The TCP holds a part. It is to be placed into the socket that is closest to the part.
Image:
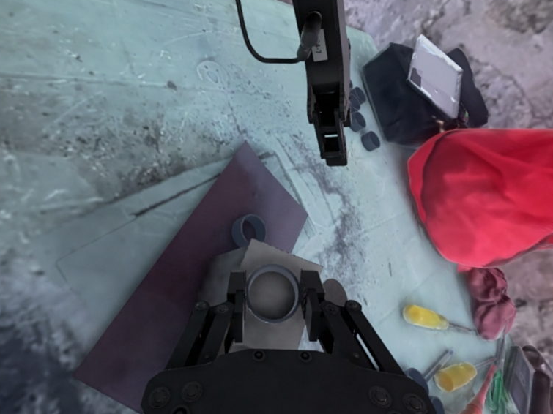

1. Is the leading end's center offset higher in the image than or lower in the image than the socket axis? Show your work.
Leading end at [272, 294], socket at [270, 291]
Gap along the axis ≈ 10.3 mm
Pushed straight in, it lands at [271, 296]
Its miss has a component of 5.2 px toward the bottom of the picture
Scale that way ≈ 1.76 px/mm
Offset = 5.2 / 1.76 = 3.0 mm
=> Lower
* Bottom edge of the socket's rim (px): [271, 321]
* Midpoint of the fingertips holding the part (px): [272, 279]
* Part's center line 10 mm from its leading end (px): [272, 293]
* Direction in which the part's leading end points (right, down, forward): [0.03, 0.42, 0.91]
